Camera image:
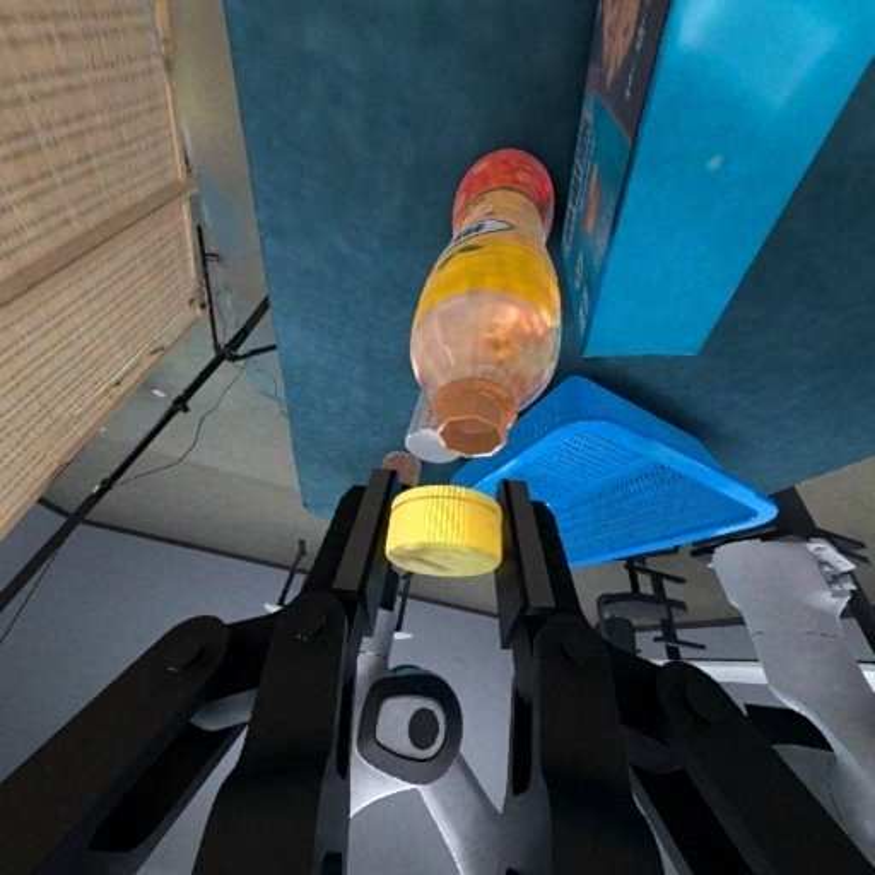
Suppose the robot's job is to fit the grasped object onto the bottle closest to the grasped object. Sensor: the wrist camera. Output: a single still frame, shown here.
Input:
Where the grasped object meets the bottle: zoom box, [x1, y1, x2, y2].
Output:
[300, 360, 560, 620]
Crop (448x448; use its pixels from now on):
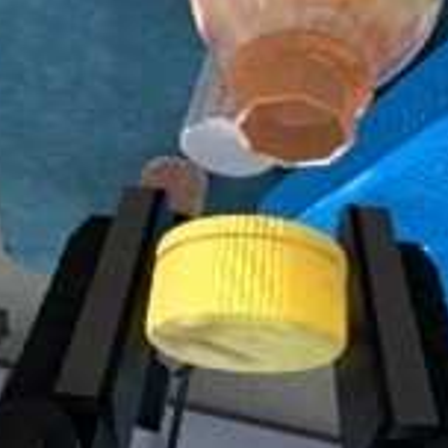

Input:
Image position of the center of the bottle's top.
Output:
(292,133)

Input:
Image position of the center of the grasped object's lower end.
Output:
(250,259)

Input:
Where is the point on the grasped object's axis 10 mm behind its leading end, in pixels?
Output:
(247,320)

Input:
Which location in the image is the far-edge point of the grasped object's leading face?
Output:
(248,293)

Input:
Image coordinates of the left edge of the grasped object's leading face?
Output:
(157,252)

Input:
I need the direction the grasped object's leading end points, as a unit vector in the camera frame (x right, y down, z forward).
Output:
[0.07, -0.80, 0.59]

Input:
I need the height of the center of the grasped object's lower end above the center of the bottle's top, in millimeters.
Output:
30.8 mm

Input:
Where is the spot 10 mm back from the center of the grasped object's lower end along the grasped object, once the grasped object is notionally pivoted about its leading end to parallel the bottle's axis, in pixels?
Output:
(241,320)

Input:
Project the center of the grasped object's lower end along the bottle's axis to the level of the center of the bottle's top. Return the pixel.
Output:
(272,112)

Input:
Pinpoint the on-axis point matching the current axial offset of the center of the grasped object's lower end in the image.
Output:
(275,277)

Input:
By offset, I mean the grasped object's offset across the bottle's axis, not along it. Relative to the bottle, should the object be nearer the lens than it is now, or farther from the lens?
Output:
Farther

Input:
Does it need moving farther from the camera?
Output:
Yes.

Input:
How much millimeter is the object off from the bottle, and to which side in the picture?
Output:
4.5 mm to the left

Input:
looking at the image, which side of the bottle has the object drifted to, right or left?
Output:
left

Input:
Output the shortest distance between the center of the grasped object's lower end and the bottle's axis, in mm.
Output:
7.5 mm
